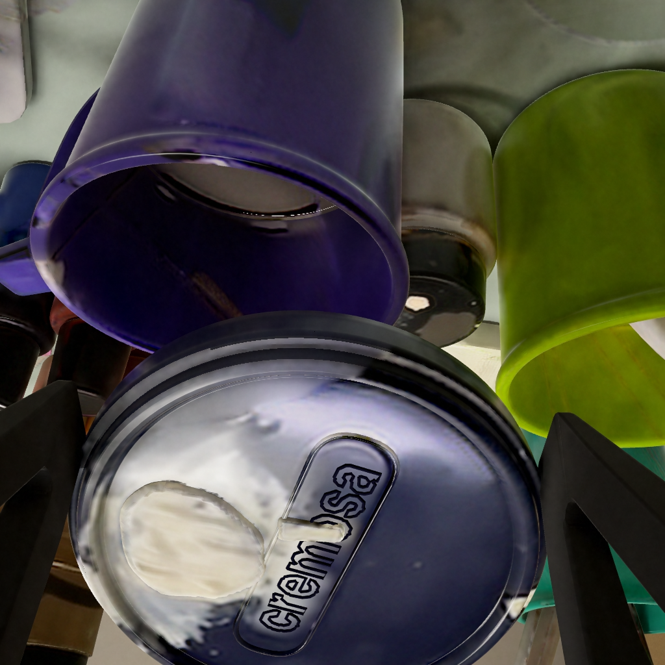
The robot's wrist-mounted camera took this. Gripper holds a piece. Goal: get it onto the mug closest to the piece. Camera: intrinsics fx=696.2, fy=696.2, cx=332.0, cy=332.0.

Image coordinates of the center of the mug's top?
(223, 287)
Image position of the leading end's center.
(310, 517)
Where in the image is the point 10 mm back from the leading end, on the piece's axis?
(307, 555)
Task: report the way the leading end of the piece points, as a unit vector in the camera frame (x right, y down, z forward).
[0.01, -0.45, 0.89]
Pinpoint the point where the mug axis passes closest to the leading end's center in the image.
(186, 509)
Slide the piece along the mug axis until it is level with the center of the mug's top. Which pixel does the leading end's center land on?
(326, 294)
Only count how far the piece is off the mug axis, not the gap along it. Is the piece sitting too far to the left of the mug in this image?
No
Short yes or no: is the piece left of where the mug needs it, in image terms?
No
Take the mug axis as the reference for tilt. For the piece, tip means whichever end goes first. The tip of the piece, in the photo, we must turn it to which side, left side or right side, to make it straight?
left
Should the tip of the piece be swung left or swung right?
It should be swung left.
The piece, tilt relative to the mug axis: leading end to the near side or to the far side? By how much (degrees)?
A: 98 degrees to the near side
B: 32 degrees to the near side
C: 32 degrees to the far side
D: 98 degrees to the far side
C
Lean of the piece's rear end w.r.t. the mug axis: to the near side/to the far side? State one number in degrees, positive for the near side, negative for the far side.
32
